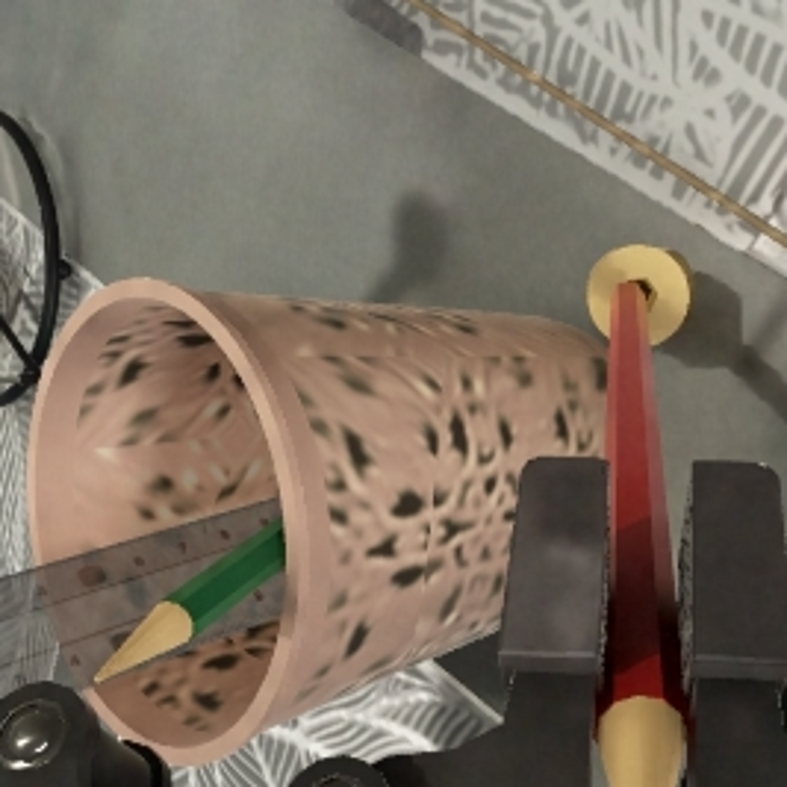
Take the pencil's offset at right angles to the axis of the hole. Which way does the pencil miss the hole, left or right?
left
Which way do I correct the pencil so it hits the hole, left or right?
right
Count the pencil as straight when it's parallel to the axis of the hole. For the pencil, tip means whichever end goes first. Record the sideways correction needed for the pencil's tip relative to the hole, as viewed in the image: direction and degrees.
Left, 2°
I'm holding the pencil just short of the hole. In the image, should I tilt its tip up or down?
Down
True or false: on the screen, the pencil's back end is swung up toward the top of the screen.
False
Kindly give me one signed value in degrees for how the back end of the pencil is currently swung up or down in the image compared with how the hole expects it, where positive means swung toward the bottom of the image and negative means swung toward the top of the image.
+10°
